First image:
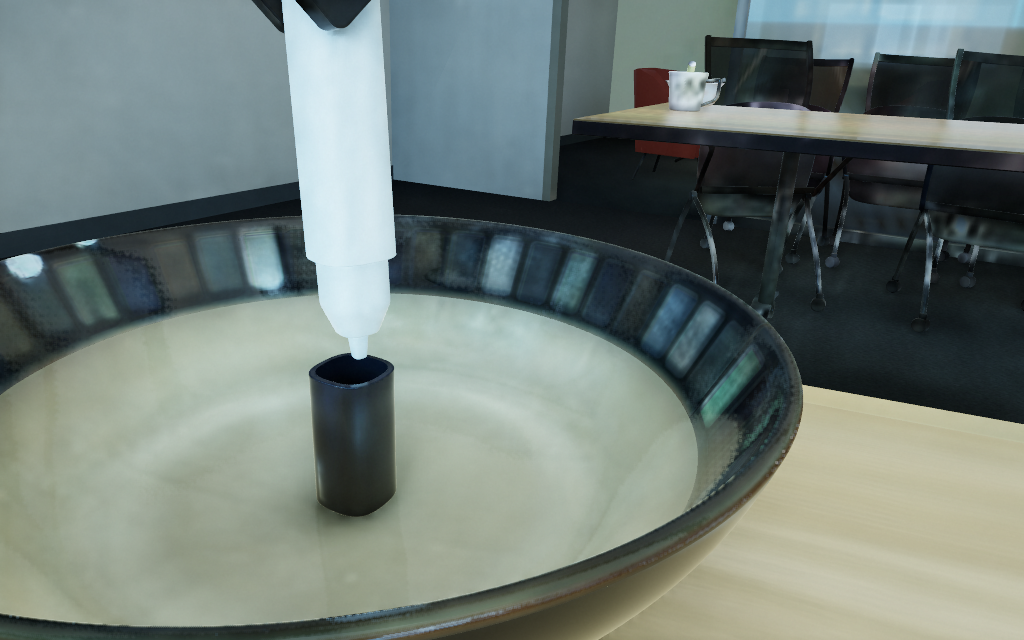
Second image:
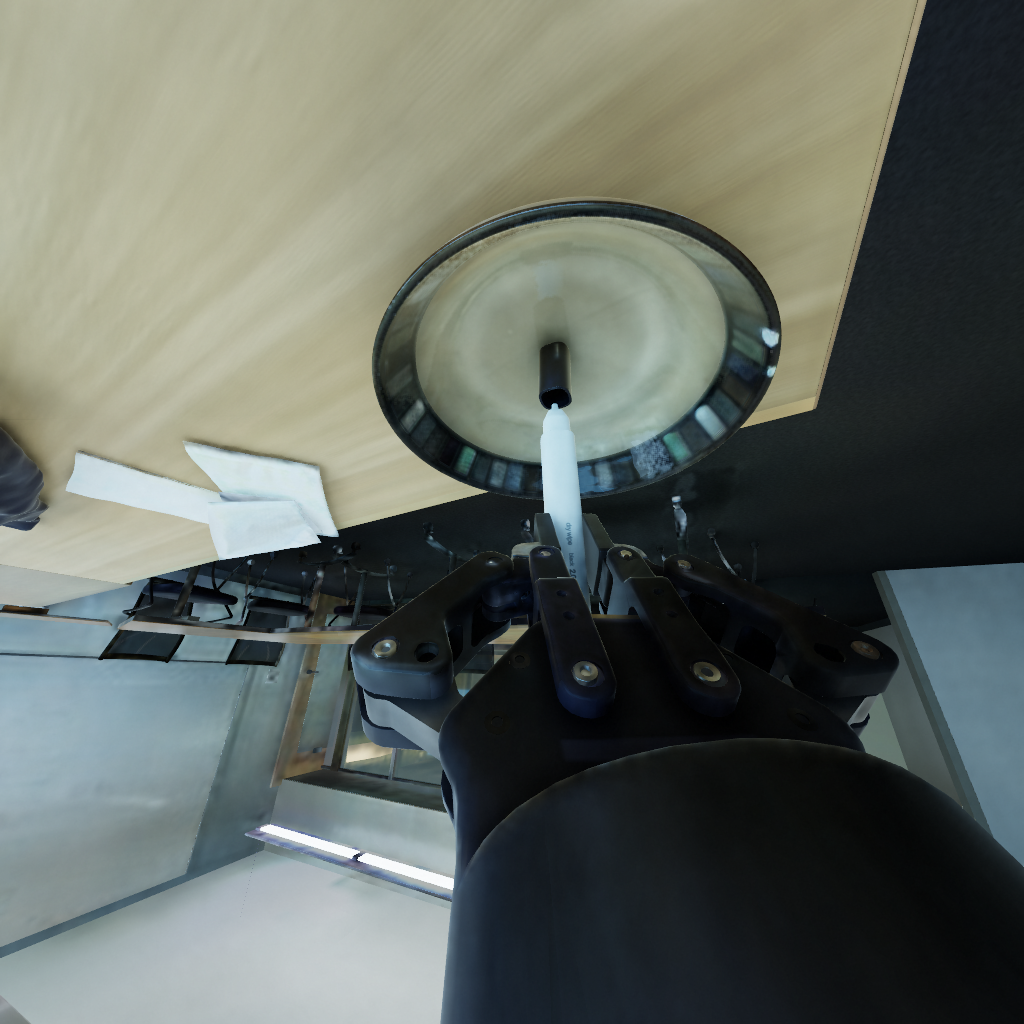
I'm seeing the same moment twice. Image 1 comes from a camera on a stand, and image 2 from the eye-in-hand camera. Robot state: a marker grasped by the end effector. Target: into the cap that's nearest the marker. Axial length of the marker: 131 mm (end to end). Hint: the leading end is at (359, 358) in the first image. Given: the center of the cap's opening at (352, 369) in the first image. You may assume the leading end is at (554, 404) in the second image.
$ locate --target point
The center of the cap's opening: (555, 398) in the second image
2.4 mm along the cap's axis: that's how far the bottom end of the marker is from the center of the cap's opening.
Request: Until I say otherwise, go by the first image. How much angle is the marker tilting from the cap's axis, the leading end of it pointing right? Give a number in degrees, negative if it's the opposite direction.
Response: 2.1
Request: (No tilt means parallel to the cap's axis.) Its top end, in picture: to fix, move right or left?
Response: right
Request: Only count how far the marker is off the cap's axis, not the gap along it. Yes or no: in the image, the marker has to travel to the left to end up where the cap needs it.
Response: Yes
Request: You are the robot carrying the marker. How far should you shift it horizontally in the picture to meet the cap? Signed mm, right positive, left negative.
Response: -1.9 mm
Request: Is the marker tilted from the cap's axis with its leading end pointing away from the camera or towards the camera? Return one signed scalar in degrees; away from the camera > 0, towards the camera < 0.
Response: -1.4
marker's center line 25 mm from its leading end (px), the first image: (351, 256)
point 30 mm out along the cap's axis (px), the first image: (346, 246)
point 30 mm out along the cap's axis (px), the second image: (556, 442)
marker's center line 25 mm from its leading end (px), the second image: (557, 440)
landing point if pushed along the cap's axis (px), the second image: (554, 401)
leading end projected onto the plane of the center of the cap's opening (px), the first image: (360, 367)
